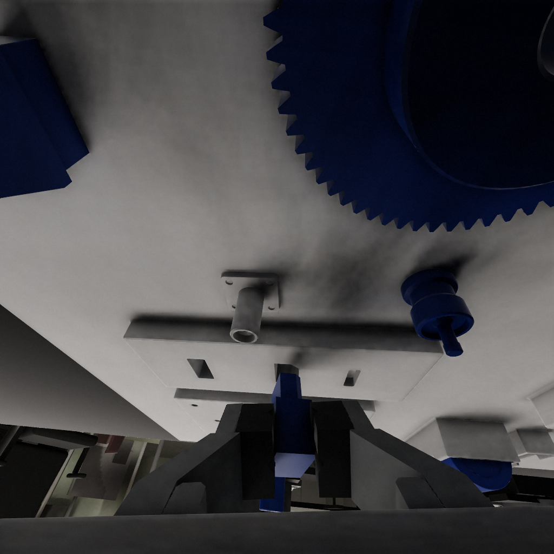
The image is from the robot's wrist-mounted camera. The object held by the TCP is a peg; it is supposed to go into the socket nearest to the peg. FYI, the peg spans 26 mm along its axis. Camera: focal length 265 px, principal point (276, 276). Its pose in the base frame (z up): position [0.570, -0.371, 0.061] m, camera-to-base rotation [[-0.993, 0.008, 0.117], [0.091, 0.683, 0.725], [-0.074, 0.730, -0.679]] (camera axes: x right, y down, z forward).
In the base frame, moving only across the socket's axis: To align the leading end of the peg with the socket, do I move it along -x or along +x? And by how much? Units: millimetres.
0.5 mm +x
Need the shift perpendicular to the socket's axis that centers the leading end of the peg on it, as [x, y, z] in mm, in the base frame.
[0.5, 7.5, 0.0]
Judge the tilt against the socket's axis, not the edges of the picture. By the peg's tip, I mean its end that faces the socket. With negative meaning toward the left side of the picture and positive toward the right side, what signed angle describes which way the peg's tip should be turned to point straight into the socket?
+5°
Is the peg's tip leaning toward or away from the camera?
It's leaning away from the camera.
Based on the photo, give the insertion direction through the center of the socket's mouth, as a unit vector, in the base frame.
[0.00, 0.00, -1.00]
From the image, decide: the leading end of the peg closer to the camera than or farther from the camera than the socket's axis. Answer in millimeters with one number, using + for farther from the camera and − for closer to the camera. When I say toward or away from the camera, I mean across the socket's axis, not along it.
-7.5
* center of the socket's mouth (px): (286, 374)
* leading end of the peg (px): (285, 385)
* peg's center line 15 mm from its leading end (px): (287, 426)
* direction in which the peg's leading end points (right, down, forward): [-0.01, -0.62, 0.79]
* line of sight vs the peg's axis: 60 degrees
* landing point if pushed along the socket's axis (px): (286, 366)
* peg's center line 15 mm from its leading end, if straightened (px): (283, 429)
